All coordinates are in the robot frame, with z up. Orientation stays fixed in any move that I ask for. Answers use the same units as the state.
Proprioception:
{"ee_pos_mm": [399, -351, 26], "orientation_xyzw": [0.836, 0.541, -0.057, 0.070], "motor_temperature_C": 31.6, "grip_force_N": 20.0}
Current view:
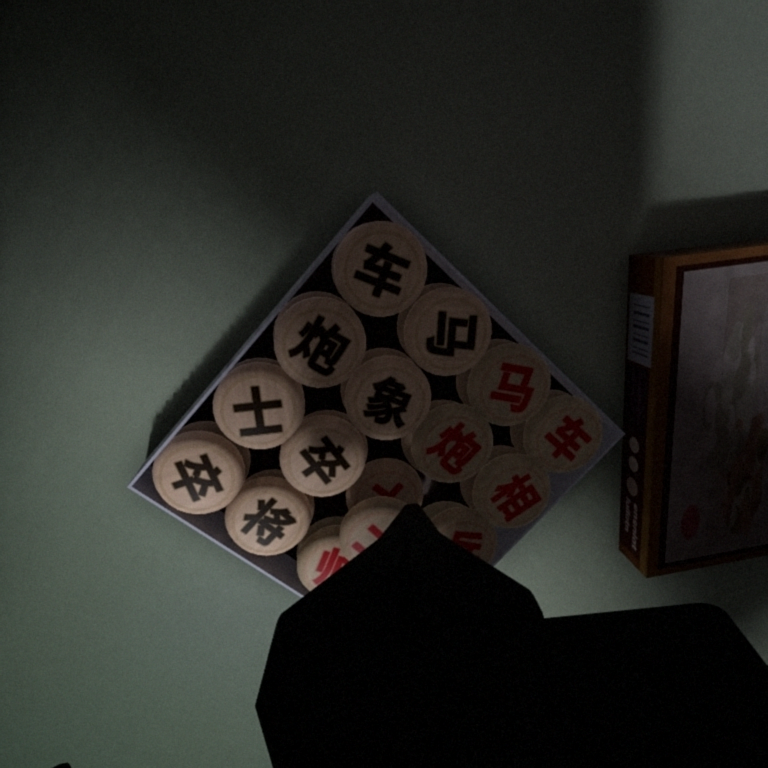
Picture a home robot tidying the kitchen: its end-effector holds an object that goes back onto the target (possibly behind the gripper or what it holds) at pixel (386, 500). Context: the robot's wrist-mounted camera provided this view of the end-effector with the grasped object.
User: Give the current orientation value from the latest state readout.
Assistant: [0.836, 0.541, -0.057, 0.070]
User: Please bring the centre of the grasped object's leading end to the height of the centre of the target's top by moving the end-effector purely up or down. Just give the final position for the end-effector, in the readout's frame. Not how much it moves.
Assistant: [399, -351, 18]
